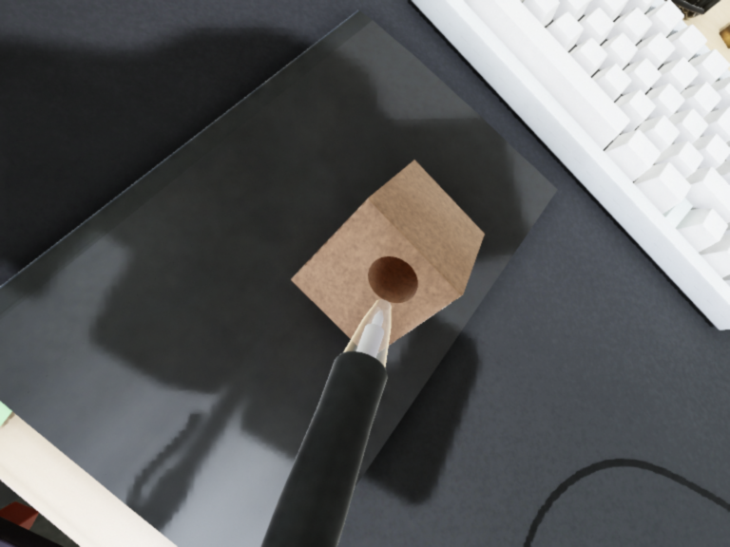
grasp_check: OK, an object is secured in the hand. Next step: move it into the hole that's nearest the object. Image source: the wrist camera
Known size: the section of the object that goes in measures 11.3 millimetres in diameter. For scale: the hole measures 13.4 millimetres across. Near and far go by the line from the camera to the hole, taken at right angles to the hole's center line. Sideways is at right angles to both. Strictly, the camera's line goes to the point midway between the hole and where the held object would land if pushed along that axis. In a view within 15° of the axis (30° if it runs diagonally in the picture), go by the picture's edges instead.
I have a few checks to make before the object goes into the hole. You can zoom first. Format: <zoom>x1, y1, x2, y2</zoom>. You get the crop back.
<zoom>250, 200, 490, 440</zoom>
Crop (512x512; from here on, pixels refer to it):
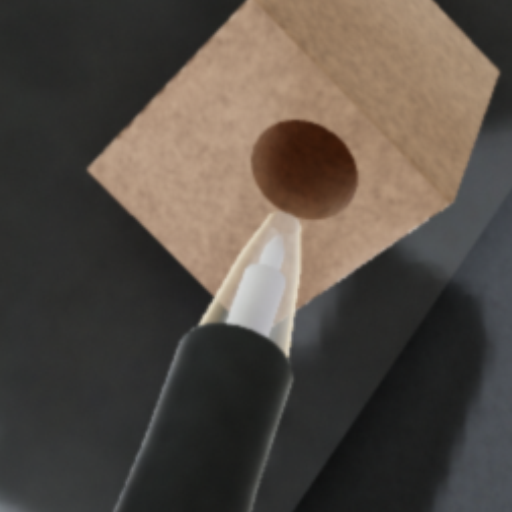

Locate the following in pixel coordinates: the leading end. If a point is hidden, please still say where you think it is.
(284, 222)

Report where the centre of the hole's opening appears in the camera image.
(303, 171)

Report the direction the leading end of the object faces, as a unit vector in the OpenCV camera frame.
[0.29, -0.70, 0.66]

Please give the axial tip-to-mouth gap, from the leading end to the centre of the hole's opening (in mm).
11 mm

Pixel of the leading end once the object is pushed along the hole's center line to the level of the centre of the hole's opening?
(315, 174)

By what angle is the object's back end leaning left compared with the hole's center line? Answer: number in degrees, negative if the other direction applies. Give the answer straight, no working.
-11.2

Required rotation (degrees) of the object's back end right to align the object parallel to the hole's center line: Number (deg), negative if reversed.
-11.2

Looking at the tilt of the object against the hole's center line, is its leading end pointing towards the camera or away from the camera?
towards

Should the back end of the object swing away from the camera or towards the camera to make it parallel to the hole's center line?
towards

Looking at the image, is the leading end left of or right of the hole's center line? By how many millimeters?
right, 1 mm

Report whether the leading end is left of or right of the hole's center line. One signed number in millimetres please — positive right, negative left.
1
